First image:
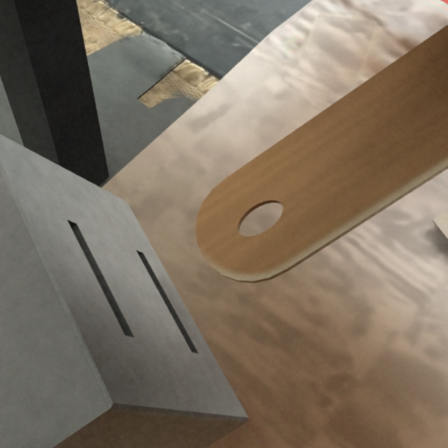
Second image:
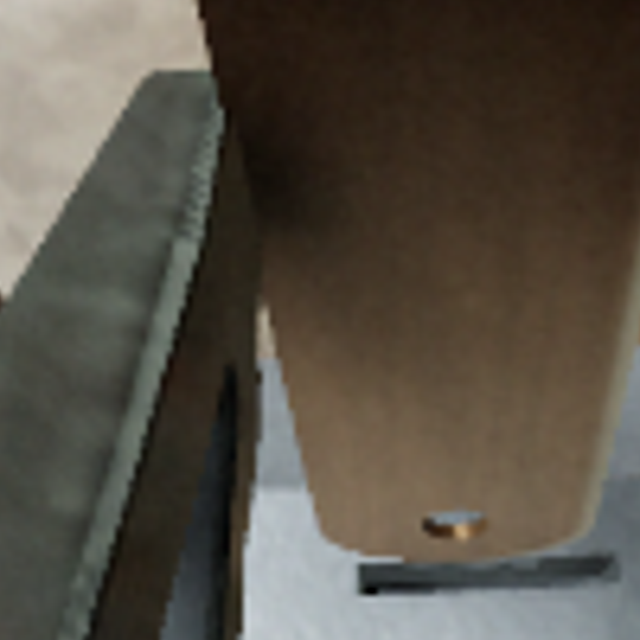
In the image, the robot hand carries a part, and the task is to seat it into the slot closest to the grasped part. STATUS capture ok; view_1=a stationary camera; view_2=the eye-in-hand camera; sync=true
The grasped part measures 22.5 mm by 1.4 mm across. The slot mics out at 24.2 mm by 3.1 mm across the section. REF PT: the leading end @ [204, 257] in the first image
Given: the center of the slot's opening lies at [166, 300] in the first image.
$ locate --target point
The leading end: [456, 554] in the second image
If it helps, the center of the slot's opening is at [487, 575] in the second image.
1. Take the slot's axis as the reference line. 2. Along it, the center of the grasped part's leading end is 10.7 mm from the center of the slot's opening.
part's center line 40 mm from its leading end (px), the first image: [387, 135]
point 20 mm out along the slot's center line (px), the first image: [249, 240]
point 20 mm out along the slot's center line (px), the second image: [493, 547]
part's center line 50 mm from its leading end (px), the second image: [456, 374]
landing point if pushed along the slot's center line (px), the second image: [455, 569]
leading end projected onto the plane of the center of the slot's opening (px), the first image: [161, 288]
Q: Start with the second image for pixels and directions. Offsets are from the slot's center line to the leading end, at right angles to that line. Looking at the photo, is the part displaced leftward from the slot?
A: Yes
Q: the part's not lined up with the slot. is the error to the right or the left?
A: to the left
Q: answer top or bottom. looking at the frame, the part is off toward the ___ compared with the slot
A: top
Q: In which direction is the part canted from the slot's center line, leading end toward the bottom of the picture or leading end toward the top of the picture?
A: down
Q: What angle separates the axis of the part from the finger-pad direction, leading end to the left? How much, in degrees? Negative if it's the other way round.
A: 0
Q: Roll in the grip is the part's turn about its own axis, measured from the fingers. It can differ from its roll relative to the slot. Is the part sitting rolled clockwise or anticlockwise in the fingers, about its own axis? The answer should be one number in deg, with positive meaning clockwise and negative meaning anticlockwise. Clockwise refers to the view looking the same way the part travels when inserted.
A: -1
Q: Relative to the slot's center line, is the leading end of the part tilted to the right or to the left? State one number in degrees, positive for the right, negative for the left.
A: 1
